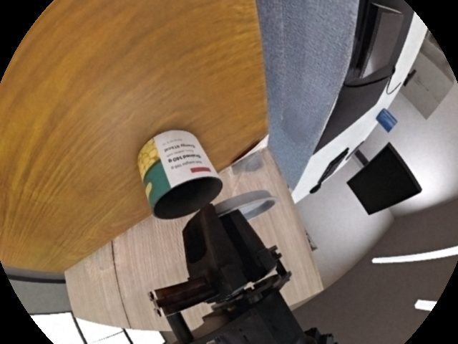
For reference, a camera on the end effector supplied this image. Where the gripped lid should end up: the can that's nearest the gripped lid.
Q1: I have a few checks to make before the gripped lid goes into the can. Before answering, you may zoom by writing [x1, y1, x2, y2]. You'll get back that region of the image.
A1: [110, 80, 340, 310]
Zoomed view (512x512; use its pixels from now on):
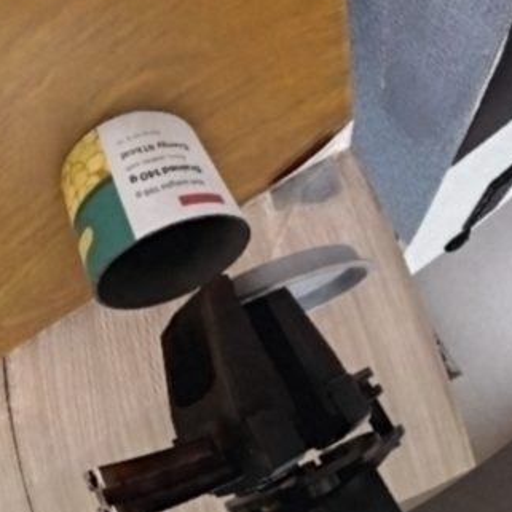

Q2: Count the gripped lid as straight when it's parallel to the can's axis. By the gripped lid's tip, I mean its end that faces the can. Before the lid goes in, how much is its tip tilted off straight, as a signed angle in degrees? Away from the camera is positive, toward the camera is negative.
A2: -2°

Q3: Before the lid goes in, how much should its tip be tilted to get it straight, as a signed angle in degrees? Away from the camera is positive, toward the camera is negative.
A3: +2°

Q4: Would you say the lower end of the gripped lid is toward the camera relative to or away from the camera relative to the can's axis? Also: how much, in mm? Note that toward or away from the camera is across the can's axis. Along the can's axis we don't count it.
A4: Toward, 3.1 mm

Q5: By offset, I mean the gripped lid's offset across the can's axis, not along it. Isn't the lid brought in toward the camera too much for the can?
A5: Yes

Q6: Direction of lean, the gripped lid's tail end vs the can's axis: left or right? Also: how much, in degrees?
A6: Left, 10 degrees

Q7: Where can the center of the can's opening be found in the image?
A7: (175, 268)

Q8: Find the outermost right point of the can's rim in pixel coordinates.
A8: (247, 230)

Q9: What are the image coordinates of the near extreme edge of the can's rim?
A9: (147, 236)

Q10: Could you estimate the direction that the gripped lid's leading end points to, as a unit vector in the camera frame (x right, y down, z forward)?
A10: [-0.33, -0.84, 0.43]

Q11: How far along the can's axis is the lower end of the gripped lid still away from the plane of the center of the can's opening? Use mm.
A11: 24.9 mm

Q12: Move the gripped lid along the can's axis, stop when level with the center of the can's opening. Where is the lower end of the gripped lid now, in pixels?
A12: (244, 228)
